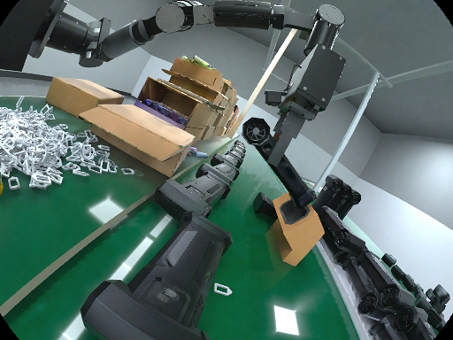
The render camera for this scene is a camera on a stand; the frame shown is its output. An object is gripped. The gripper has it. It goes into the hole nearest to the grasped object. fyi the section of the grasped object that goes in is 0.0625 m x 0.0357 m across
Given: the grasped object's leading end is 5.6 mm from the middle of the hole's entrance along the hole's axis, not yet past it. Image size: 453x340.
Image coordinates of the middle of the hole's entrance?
[293, 209]
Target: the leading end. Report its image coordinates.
[303, 197]
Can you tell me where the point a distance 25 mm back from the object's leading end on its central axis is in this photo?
[295, 186]
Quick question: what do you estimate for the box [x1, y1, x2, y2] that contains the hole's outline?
[281, 198, 307, 222]
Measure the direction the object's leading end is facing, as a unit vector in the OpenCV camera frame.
[0.62, 0.78, 0.09]
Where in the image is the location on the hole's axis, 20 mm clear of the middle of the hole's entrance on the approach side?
[288, 199]
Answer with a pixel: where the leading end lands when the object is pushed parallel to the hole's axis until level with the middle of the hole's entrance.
[304, 200]
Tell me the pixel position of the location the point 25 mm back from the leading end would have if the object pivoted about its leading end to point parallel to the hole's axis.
[297, 185]
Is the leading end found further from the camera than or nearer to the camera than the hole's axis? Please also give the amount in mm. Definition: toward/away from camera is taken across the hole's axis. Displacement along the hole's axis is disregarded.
Unclear from this view: somewhere between 6 mm further and 20 mm further. A closer look or another angle would help.
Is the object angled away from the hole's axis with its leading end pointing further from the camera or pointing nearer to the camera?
nearer
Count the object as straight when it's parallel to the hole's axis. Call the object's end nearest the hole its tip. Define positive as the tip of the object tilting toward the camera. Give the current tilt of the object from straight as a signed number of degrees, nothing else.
3
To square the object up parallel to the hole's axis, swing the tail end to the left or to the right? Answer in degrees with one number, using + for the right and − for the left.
+8
